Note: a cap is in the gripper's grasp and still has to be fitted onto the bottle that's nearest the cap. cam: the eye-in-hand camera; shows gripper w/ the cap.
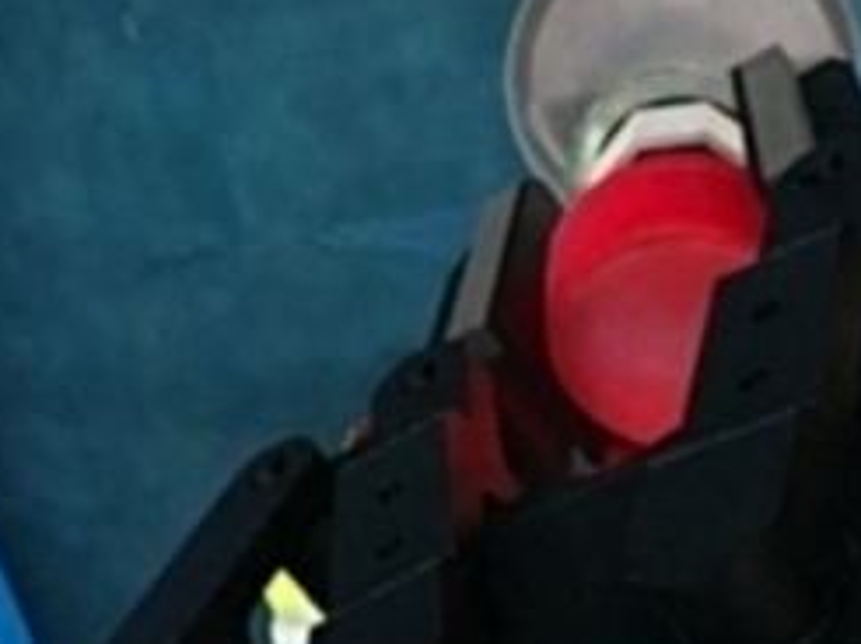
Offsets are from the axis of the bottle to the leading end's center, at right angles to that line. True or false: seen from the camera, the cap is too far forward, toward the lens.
True
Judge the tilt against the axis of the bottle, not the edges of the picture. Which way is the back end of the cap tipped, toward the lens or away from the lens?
Away from the lens
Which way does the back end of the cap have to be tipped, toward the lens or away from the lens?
Toward the lens
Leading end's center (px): [682, 272]
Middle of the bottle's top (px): [681, 218]
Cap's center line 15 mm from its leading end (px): [684, 340]
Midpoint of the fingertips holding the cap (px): [674, 204]
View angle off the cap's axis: 29 degrees
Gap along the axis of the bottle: 29 mm
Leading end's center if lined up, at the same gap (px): [679, 309]
